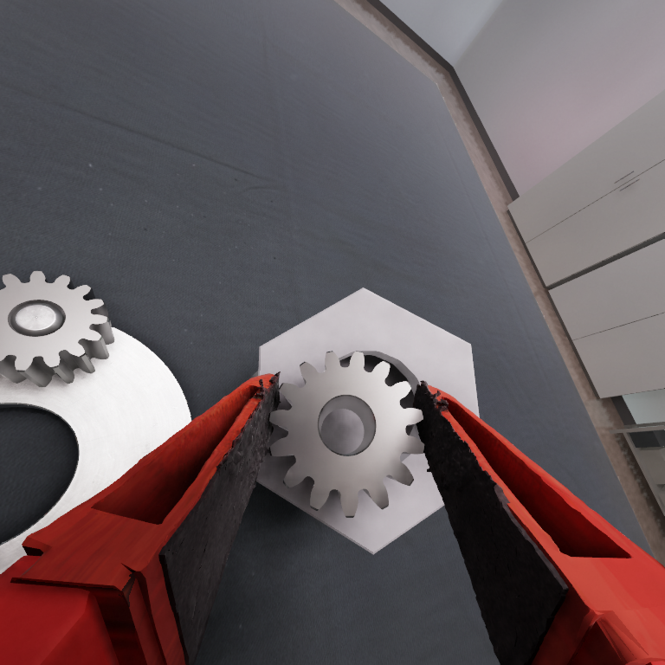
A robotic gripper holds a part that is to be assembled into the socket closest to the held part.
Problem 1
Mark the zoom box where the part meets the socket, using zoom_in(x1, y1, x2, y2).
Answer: zoom_in(190, 320, 470, 600)
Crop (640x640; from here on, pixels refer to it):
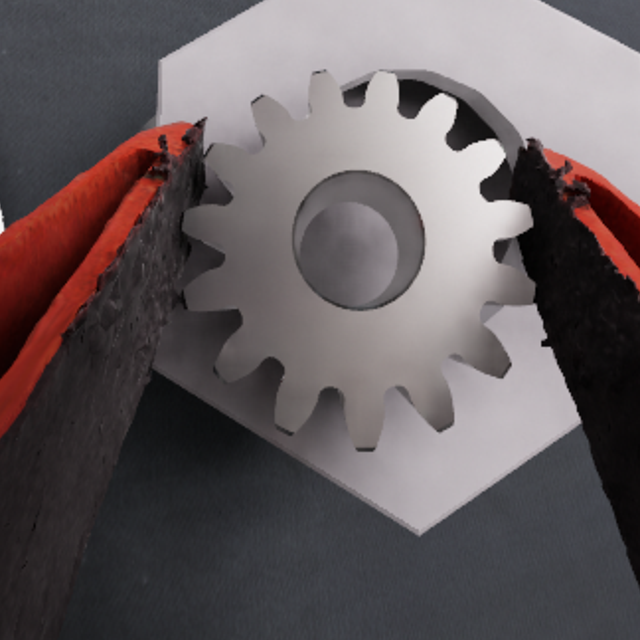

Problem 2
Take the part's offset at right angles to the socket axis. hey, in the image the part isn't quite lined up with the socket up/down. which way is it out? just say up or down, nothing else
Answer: down

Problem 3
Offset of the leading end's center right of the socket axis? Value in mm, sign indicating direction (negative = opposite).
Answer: -10

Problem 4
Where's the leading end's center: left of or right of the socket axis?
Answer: left

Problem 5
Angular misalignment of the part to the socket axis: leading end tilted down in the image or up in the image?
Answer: down

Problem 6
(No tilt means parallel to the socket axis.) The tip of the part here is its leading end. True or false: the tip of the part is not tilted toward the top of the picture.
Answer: True

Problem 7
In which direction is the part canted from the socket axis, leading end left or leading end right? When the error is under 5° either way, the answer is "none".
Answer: none

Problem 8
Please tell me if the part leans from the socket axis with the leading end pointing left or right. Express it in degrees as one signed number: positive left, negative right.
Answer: 1

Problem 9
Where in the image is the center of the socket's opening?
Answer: (406, 202)

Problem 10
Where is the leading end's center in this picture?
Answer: (348, 252)

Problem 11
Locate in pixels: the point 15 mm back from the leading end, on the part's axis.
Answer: (354, 244)

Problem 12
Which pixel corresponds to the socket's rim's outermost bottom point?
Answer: (410, 348)

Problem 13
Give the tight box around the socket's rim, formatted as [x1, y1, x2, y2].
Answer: [272, 69, 540, 348]

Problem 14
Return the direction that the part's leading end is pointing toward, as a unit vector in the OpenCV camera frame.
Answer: [-0.01, 0.40, 0.92]

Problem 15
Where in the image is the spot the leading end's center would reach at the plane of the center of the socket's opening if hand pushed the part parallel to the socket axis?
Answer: (347, 246)

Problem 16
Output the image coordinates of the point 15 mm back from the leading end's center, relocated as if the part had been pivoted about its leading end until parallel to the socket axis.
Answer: (353, 269)

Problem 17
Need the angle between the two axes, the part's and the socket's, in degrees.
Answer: 12
